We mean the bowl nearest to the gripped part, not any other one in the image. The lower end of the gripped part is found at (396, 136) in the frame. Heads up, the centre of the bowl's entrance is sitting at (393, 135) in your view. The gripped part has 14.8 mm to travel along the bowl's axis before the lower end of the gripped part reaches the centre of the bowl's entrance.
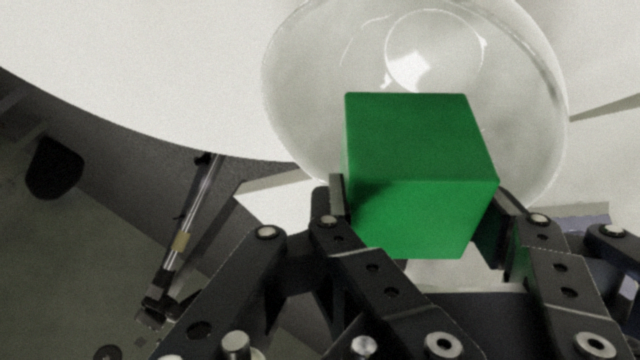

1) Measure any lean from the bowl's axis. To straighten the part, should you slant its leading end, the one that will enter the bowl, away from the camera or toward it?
toward
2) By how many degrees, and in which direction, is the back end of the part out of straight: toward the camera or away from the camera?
10°, toward the camera
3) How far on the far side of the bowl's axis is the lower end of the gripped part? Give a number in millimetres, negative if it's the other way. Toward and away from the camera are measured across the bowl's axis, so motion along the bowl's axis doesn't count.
-16.2
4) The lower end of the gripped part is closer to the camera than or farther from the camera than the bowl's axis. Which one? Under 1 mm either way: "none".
closer
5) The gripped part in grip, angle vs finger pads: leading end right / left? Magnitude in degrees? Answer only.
right, 1°
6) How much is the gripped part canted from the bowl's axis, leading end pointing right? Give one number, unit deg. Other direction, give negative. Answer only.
-23
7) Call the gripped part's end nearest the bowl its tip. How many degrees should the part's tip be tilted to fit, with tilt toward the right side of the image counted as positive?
23°
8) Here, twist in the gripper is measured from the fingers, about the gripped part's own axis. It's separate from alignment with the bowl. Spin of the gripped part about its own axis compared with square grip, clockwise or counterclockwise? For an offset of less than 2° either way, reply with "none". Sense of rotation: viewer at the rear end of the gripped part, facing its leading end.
none
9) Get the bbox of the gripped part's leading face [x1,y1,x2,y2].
[338, 89, 466, 174]
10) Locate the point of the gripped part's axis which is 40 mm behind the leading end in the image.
(408, 205)
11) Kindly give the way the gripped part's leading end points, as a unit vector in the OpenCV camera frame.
[0.01, -0.74, 0.67]
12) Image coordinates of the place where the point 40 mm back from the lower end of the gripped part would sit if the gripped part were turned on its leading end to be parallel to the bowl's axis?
(365, 204)
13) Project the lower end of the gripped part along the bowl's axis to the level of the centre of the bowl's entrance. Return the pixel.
(405, 115)
